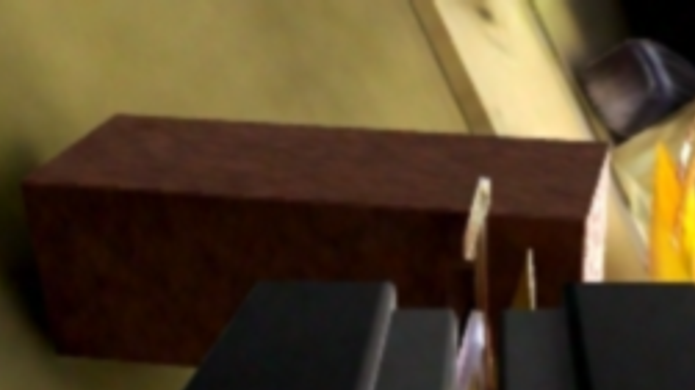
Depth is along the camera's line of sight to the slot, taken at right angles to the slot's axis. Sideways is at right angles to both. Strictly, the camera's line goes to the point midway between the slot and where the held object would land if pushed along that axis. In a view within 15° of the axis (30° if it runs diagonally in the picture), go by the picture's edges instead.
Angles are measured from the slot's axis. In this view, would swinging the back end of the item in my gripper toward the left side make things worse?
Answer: No
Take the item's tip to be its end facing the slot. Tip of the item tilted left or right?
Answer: Left
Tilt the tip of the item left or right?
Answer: Right
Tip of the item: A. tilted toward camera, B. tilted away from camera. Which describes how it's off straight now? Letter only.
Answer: B
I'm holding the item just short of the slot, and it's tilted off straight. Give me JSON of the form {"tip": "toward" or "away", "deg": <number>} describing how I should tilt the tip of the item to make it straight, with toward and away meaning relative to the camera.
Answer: {"tip": "toward", "deg": 4.5}
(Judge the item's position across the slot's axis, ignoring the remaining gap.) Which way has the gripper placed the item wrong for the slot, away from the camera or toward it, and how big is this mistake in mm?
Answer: Toward the camera, 12.3 mm.
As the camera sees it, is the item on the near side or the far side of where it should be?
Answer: the near side
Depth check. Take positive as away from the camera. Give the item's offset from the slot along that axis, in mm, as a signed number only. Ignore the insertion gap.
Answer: -12.3
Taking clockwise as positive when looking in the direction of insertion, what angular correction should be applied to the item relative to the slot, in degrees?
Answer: -14.3°
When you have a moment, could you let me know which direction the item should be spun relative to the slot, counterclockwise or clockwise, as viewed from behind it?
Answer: Counterclockwise
